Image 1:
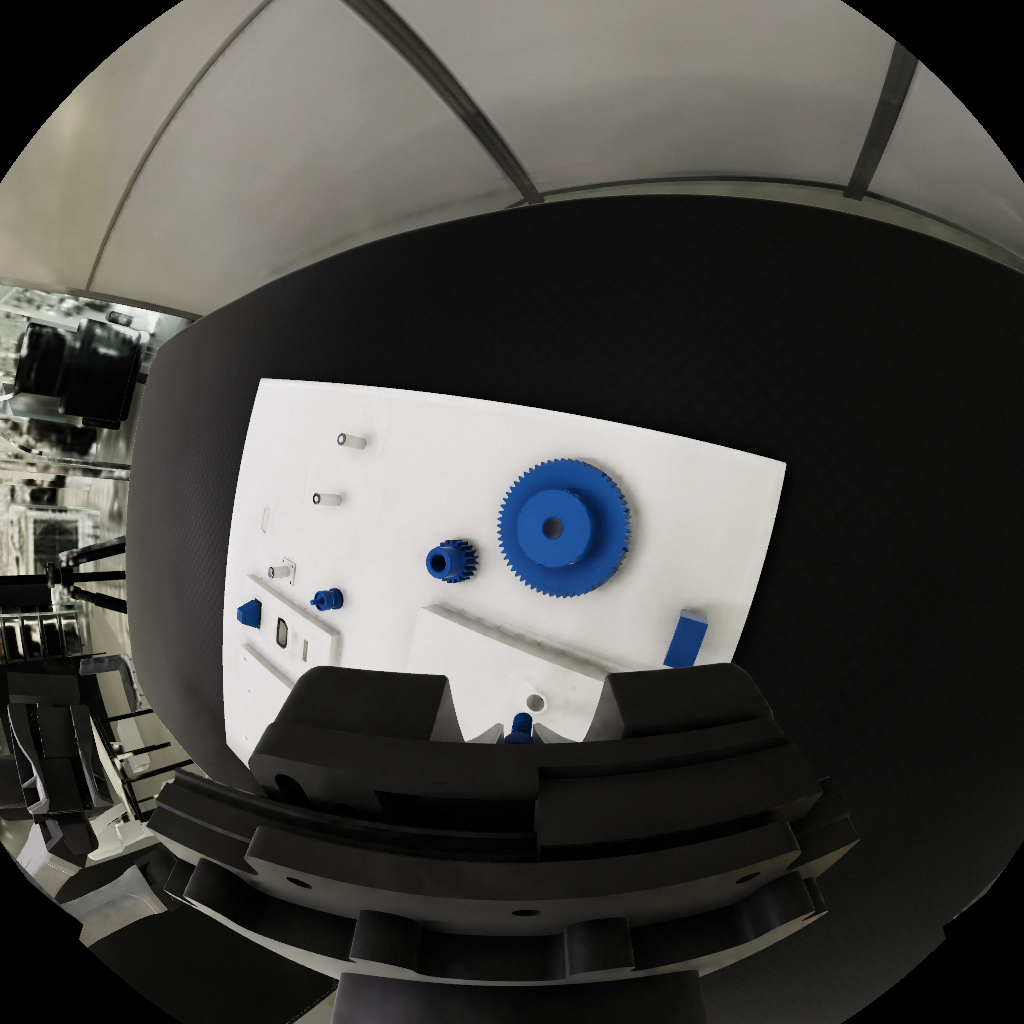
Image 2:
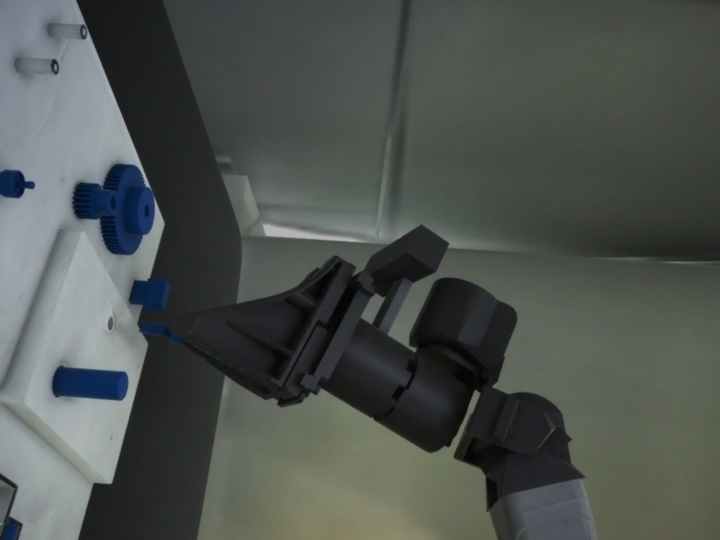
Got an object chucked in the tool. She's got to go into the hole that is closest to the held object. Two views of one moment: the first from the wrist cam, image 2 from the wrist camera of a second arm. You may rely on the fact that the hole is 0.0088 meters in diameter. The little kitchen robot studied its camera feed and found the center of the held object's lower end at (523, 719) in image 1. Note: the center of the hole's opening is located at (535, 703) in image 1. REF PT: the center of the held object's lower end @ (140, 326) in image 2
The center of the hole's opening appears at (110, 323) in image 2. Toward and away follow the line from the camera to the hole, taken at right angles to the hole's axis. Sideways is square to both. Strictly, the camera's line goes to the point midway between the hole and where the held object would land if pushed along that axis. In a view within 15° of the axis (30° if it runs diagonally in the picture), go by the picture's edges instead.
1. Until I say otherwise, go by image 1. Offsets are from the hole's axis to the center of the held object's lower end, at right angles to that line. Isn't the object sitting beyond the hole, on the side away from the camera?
No
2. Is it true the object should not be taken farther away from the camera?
No
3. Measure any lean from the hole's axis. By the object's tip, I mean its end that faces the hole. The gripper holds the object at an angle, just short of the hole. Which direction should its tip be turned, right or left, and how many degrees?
Right, 17 degrees
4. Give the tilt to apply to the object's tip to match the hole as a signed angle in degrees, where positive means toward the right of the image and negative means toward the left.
+17°
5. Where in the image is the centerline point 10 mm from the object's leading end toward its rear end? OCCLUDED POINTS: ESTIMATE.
(521, 731)
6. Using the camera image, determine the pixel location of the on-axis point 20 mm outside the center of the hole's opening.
(518, 720)
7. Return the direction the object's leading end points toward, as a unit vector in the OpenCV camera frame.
[0.10, -0.03, 0.99]
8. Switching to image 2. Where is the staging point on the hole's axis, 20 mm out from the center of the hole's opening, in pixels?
(141, 325)
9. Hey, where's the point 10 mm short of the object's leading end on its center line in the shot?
(156, 329)
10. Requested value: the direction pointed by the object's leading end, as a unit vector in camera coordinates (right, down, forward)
[-0.94, -0.22, -0.24]
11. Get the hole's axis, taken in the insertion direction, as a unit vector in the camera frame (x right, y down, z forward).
[-1.00, -0.07, 0.05]
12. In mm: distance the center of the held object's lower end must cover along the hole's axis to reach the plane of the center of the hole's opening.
18.9 mm
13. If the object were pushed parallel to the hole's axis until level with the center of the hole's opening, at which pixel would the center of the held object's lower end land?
(111, 324)
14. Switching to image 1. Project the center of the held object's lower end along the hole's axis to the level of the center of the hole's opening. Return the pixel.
(538, 703)
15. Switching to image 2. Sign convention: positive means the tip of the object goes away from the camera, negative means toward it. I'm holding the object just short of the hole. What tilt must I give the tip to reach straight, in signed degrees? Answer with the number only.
18
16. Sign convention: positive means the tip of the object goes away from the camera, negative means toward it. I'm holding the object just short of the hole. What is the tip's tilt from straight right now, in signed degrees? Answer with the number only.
-18
